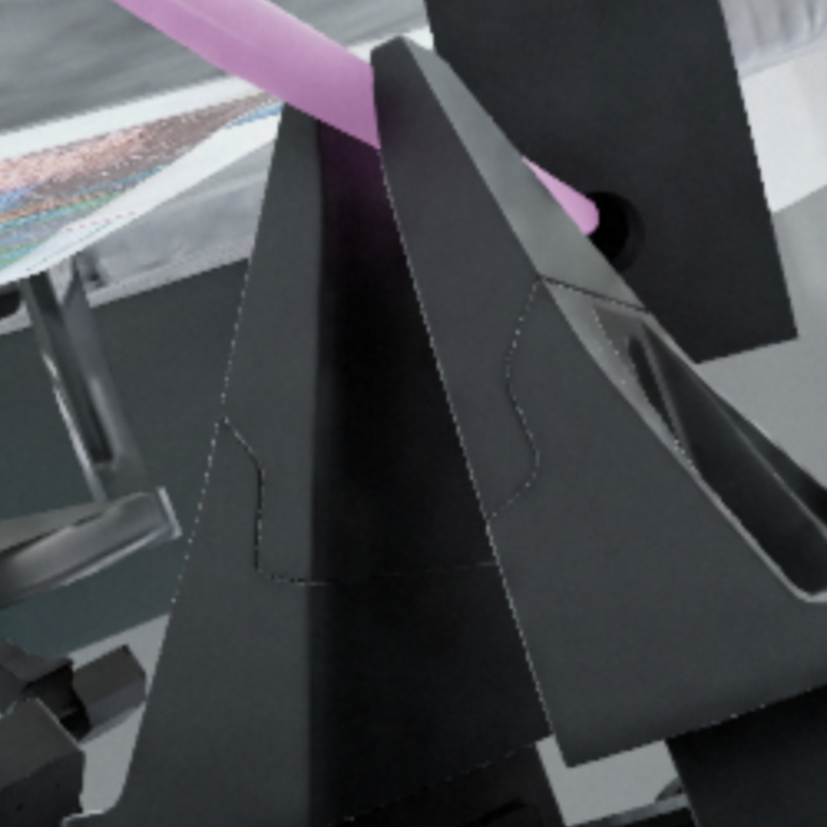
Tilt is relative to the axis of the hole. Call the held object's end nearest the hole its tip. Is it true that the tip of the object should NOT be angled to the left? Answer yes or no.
no
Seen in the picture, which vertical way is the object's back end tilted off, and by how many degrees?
Up, 12.3°
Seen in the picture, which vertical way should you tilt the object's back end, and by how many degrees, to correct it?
Down, 12.3°
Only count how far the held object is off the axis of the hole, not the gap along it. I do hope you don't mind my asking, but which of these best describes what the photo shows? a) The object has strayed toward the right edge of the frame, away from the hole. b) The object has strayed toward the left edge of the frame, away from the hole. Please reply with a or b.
b
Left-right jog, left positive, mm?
-3 mm
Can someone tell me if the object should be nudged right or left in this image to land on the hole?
It should be nudged right.
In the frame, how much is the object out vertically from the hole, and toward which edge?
2 mm, toward the top edge
